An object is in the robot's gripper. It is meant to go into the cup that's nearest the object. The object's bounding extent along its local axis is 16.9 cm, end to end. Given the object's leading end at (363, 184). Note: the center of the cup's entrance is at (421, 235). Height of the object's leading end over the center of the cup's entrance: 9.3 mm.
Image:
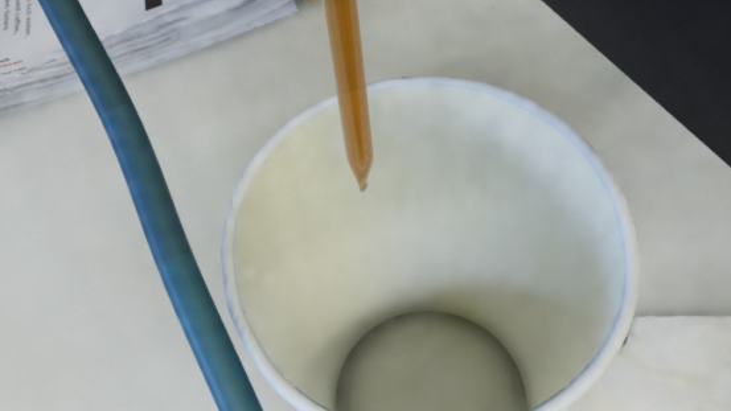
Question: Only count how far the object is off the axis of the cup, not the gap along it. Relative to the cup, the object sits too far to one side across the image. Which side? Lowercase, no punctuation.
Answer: left

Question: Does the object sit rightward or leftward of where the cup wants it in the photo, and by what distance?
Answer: Leftward, 11.0 mm

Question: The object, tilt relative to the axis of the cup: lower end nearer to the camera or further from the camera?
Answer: Nearer

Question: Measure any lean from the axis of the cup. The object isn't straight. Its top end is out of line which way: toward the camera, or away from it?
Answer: away

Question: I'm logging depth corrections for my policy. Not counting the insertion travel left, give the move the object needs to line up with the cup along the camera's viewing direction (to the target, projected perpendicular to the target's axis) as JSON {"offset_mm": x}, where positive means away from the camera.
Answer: {"offset_mm": -8.3}

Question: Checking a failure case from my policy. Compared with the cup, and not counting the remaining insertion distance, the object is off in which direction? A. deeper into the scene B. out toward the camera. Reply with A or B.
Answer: A

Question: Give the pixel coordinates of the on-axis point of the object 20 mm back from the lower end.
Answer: (356, 125)

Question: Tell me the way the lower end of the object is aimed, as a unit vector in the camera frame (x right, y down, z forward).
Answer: [0.12, 0.58, 0.81]

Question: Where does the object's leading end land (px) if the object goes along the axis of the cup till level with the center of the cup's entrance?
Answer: (367, 207)

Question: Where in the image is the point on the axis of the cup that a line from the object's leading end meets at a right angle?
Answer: (420, 213)

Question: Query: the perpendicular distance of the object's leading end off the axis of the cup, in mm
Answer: 13.8

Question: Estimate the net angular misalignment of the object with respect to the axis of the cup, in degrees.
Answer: 2
